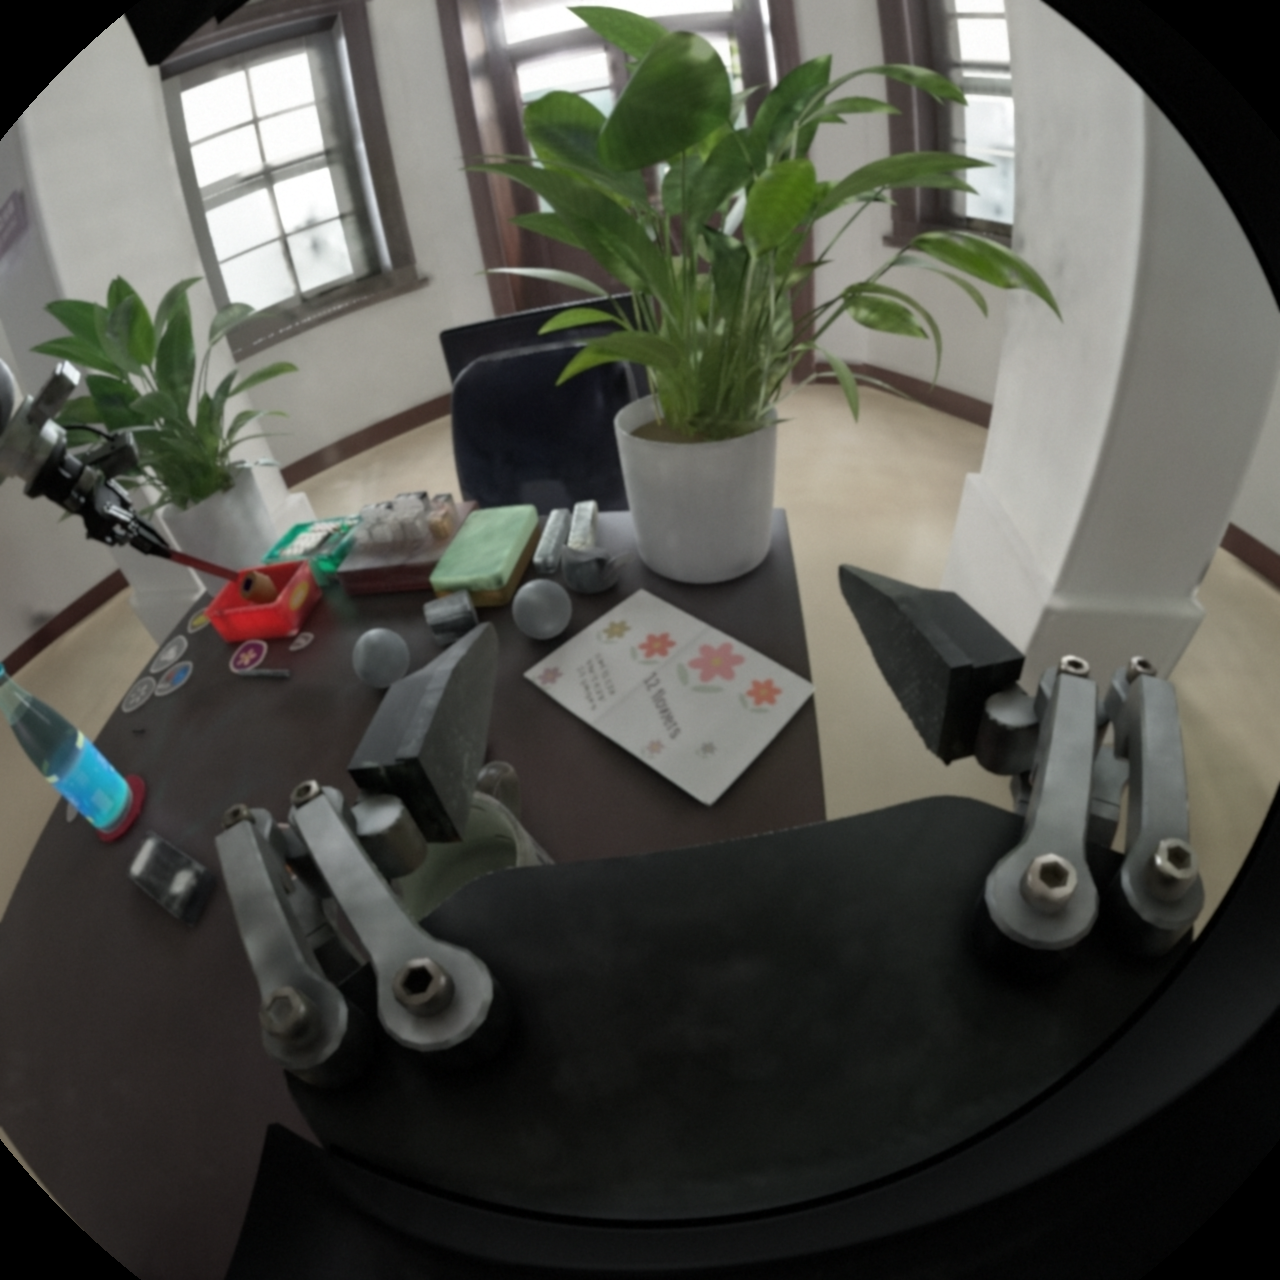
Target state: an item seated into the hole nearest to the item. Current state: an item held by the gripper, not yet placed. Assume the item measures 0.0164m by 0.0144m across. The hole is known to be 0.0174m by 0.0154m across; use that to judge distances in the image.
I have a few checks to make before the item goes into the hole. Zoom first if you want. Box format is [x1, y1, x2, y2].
[180, 520, 280, 620]
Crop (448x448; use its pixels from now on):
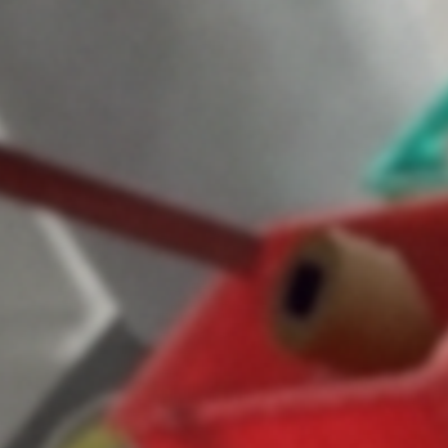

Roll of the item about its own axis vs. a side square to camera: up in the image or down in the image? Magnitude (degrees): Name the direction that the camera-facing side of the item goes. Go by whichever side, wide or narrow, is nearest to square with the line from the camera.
Unclear from this view: probably between 30° up and 6° down. I'd look again from closer, or from another side.

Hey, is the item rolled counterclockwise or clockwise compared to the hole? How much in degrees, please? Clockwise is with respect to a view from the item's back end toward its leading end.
Hard to tell from this view: probably between 22° clockwise and 15° counterclockwise. A closer look or another angle would help.

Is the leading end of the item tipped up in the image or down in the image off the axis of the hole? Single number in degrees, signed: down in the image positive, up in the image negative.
-3

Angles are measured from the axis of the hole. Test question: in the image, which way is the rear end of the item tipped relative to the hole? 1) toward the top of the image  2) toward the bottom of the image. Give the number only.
2

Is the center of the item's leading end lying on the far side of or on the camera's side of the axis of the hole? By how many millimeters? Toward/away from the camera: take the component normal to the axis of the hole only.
Can't tell exactly from this view: probably between 0.0 mm and 12.0 mm to the far side. I'd look again from closer, or from another side.

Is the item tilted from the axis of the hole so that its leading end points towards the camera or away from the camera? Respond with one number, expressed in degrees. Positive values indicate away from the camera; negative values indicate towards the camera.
-4

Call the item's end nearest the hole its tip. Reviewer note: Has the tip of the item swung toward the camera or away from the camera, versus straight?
The tip has swung 4° toward the camera.

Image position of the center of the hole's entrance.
(303, 290)

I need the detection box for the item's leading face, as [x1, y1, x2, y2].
[235, 227, 266, 280]

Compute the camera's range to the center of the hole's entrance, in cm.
77.5 cm

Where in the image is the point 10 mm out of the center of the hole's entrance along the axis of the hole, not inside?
(277, 279)

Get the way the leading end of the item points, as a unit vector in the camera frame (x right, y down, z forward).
[0.34, 0.19, 0.92]

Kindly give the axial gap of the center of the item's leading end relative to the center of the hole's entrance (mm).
19.9 mm

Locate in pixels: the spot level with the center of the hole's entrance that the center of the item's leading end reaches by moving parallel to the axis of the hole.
(302, 274)
